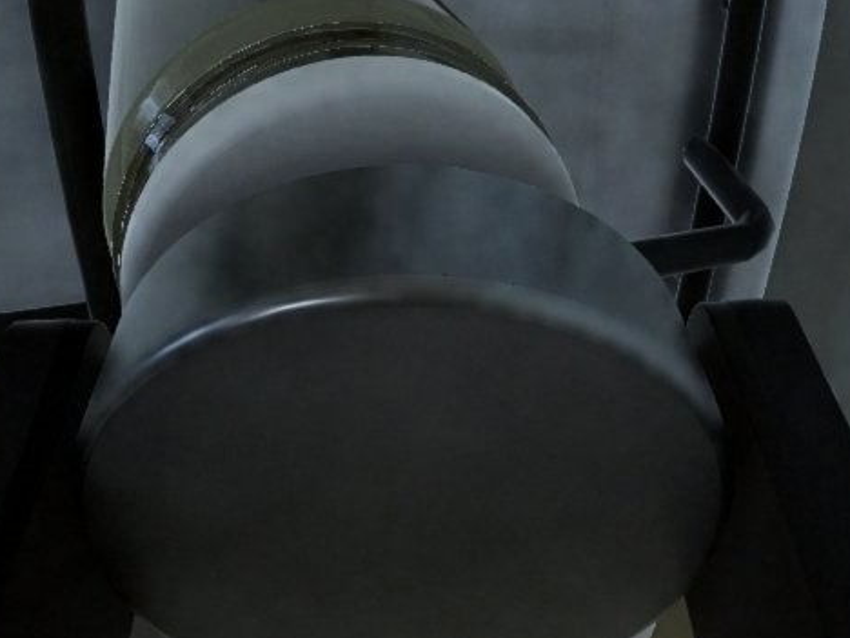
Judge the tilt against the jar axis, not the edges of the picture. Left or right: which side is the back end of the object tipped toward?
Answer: Left

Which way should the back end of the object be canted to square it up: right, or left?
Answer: It should be canted right.

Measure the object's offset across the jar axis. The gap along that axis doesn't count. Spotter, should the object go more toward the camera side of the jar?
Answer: Yes

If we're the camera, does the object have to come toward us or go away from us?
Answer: toward us

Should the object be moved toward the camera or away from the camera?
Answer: toward the camera
